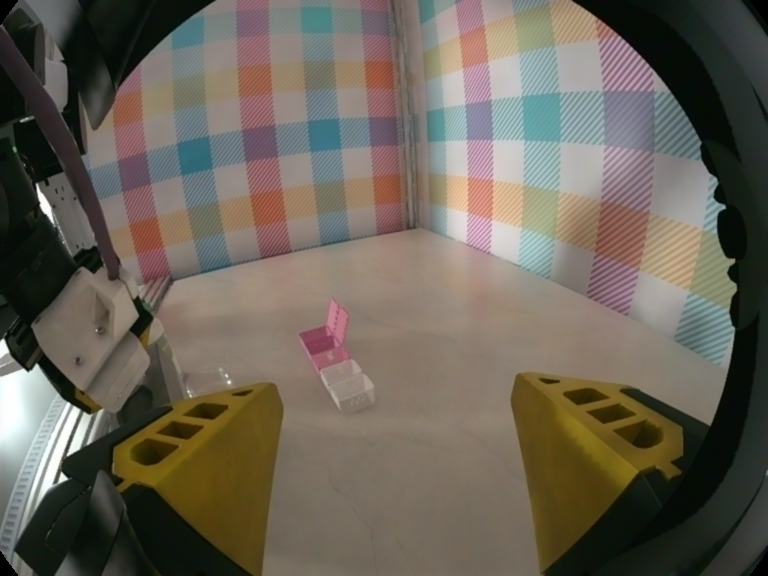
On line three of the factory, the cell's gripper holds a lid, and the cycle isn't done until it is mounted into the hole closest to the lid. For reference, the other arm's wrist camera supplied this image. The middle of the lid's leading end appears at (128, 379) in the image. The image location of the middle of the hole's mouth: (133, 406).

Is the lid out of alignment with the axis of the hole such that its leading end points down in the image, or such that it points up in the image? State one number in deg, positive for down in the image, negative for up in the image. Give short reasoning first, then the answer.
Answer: Leading end at (128, 379)
10 mm back along its center line: (121, 372)
If it were straight, that would be at (121, 372)
The difference has a component of 0.4 px up in the image
At about 1.12 px/mm, that's 0.4 / 1.12 = 0.4 mm
Its rear end leans asin(0.4 / 10) = 2° that way, so its leading end points down in the image
Final answer: 2
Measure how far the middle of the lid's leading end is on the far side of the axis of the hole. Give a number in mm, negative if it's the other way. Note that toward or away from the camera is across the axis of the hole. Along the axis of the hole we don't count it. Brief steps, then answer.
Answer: Leading end at (128, 379), hole at (133, 406)
Gap along the axis ≈ 3.1 mm
Pushed straight in, it lands at (131, 381)
Its miss has a component of 16.5 px away from the camera
Scale that way ≈ 0.7 px/mm
Offset = 16.5 / 0.7 = 23.6 mm
Final answer: 23.6
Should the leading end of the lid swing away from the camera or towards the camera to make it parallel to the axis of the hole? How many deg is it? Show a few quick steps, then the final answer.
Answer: Leading end at (128, 379)
10 mm back along its center line: (121, 372)
If it were straight, that would be at (121, 372)
The difference has a component of 0.0 px towards the camera
At about 0.63 px/mm, that's 0.0 / 0.63 = 0.0 mm
Its rear end leans asin(0.0 / 10) = 0° that way
Final answer: 0 deg
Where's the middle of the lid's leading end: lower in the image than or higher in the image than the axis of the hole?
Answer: Higher
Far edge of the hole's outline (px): (122, 396)
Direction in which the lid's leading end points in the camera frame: [0.09, 0.73, 0.68]
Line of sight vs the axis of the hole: 53 deg
